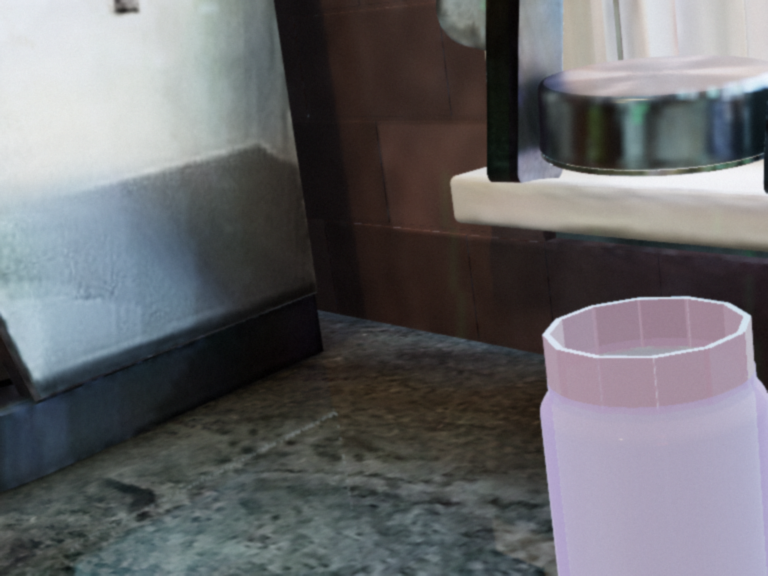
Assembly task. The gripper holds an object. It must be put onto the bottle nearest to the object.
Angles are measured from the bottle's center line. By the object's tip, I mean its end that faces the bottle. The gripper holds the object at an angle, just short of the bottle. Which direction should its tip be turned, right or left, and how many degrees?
Right, 3.1 degrees

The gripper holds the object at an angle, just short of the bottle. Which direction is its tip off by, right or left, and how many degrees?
Left, 3.1 degrees

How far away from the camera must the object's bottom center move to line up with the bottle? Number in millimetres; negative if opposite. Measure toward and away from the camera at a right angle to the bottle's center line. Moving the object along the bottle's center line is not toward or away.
-7.9

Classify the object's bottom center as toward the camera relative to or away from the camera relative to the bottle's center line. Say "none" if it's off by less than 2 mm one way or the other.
Away

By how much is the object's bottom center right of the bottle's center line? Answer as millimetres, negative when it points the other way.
5.4

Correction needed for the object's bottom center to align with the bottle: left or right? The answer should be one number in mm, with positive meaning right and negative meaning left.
-5.4

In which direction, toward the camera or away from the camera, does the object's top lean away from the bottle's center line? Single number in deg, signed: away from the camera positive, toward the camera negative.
-3.6

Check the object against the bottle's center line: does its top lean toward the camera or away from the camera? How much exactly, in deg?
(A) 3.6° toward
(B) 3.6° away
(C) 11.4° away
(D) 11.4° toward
A
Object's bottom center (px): (660, 147)
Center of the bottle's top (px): (645, 325)
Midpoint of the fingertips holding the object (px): (654, 197)
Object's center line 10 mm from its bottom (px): (658, 95)
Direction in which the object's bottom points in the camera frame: [0.10, 0.94, 0.32]
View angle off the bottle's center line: 72.7°
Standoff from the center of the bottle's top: 32.1 mm
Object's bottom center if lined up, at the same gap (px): (630, 158)
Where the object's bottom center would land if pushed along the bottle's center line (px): (673, 311)
